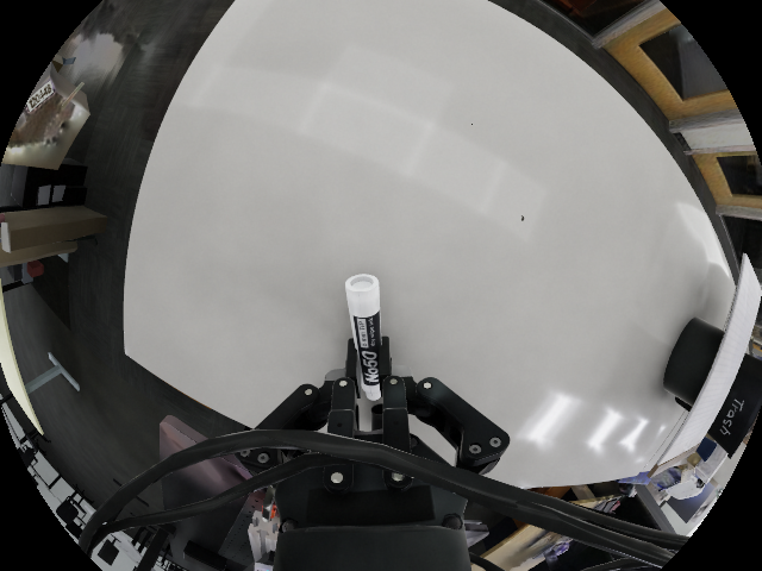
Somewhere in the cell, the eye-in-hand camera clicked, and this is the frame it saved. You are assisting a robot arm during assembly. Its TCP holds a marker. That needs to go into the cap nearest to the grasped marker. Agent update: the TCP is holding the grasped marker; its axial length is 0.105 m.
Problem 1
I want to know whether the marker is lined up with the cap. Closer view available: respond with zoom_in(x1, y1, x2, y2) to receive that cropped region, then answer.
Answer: zoom_in(320, 330, 440, 450)
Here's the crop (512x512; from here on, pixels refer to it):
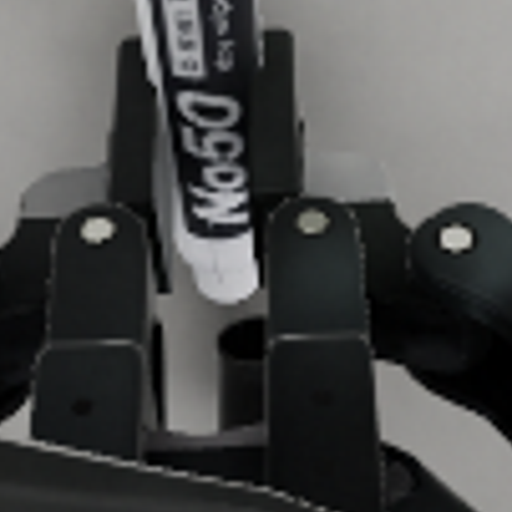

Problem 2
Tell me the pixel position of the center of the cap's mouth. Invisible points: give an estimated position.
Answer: [256, 339]

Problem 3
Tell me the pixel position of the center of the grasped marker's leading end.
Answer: [228, 276]

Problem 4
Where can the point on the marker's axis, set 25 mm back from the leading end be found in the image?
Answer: [218, 195]

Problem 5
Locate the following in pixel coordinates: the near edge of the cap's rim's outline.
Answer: [259, 361]

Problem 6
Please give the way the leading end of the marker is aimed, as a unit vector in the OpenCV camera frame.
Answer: [0.05, 0.84, 0.54]

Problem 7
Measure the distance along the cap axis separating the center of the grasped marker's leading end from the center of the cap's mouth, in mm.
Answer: 13.9

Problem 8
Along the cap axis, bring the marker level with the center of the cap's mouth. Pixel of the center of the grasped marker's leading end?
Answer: [233, 332]

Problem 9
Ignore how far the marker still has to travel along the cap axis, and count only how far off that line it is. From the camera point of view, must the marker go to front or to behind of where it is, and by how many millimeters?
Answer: To front, 2.9 mm

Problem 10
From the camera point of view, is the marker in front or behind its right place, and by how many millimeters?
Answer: Behind, 2.9 mm

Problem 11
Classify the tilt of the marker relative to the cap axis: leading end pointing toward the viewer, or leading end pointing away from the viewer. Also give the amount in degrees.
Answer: 19° away

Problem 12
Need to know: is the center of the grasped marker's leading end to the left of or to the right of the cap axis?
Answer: left

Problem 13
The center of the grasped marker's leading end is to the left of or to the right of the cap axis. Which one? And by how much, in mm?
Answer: 4.2 mm left

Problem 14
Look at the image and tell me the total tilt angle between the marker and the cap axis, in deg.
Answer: 19
